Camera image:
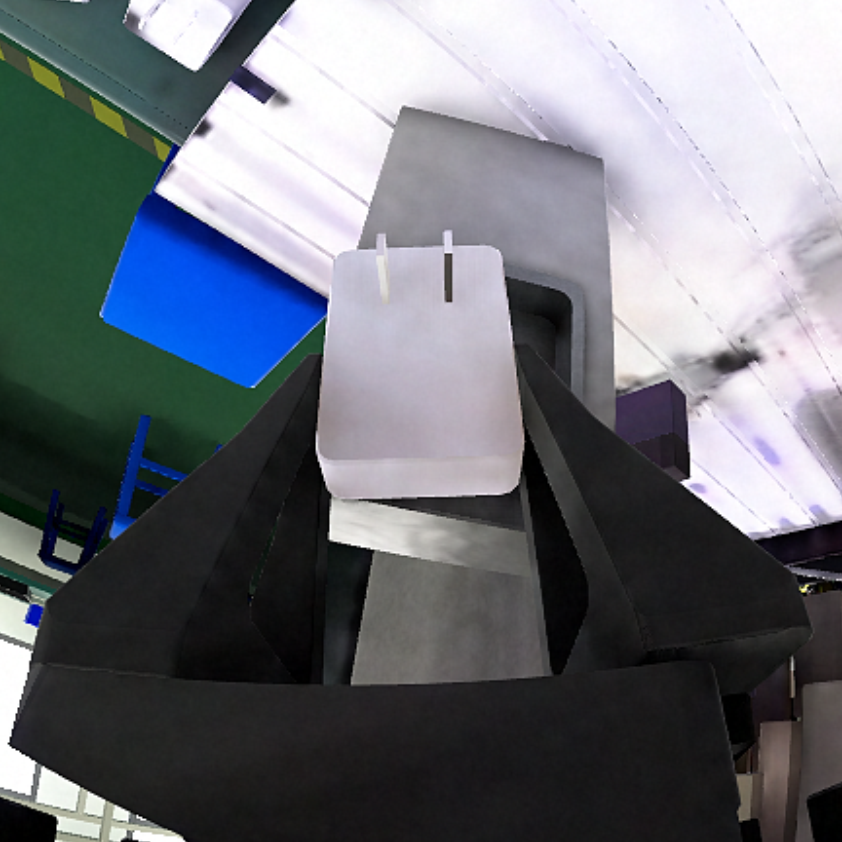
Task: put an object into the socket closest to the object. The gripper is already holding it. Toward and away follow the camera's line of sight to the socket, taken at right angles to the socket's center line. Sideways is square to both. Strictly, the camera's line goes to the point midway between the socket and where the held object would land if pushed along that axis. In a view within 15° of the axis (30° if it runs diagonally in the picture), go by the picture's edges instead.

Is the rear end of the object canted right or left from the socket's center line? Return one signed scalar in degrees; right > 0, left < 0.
-13
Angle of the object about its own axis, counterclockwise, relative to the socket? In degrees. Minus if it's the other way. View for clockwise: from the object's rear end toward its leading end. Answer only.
9
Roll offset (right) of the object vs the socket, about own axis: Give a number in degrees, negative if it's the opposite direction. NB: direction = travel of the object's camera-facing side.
9
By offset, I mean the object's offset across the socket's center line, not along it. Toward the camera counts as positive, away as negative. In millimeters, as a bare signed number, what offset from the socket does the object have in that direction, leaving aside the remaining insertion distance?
19.8
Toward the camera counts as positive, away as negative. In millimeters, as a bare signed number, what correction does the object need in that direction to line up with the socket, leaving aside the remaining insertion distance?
-19.8
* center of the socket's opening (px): (491,362)
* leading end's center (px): (420,381)
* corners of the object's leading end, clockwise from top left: (340,291), (498,286), (521,494), (324,500)
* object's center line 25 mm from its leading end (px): (415,302)
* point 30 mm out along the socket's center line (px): (530,285)
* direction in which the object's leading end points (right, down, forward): [0.02, 0.53, 0.85]
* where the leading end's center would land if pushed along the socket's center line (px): (412,405)
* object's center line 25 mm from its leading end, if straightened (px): (444,311)
